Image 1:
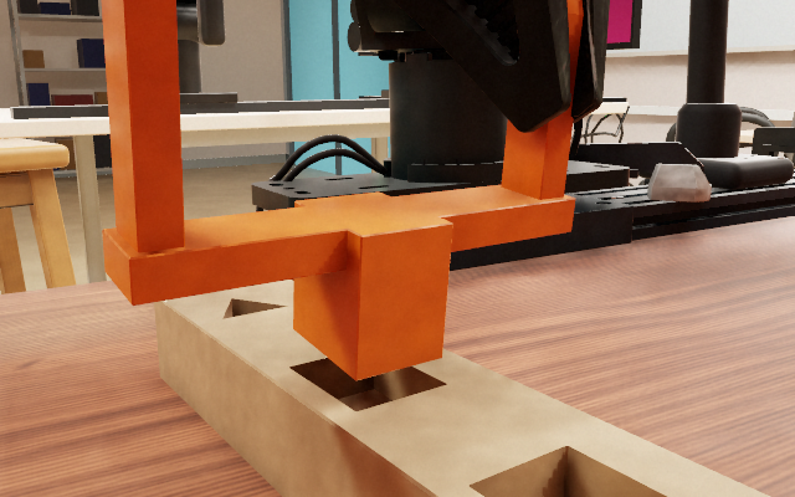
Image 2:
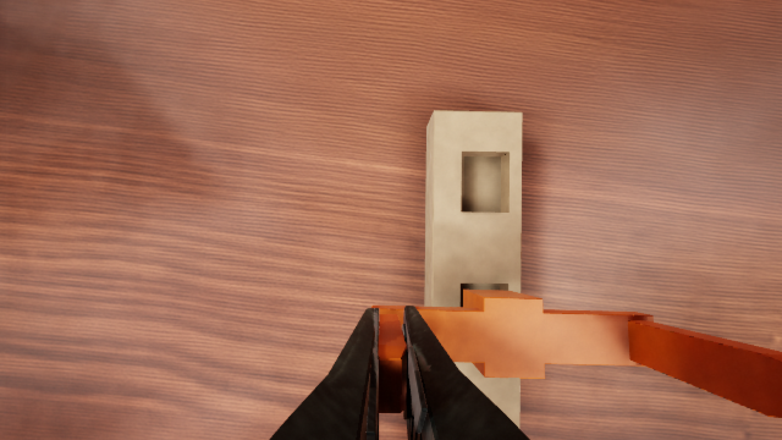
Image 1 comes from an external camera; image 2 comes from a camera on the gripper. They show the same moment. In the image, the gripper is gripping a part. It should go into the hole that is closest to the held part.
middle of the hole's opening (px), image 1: x=365, y=375
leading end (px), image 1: x=365, y=343
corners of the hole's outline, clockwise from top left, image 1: x=288, y=367, x=373, y=346, x=447, y=384, x=356, y=411
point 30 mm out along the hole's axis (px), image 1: x=363, y=243
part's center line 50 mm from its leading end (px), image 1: x=375, y=117
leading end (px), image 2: x=486, y=321
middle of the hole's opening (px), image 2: x=484, y=314
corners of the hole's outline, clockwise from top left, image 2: x=460, y=283, x=508, y=283, x=508, y=344, x=459, y=344
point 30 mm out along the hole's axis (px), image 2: x=508, y=336
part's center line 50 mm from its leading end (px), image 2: x=540, y=353
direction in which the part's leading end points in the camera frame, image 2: [-0.03, 0.12, 0.99]
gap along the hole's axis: 7 mm
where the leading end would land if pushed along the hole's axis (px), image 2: x=482, y=316
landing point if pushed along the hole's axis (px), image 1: x=366, y=372
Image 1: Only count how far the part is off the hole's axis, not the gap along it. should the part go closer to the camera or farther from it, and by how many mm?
closer to the camera, 2 mm
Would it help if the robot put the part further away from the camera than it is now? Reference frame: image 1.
No
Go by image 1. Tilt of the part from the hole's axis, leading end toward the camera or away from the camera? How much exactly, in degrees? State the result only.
away, 6°
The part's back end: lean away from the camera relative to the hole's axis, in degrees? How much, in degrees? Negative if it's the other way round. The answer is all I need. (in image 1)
-6
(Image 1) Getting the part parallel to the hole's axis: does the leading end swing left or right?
right
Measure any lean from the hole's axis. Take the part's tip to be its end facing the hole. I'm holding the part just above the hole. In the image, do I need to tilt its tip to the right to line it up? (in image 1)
Yes
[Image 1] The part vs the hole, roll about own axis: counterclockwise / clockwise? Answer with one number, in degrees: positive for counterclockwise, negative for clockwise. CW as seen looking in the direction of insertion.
-1
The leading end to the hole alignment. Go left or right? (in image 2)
right
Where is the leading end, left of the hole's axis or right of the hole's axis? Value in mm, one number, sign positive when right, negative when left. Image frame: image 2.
-1
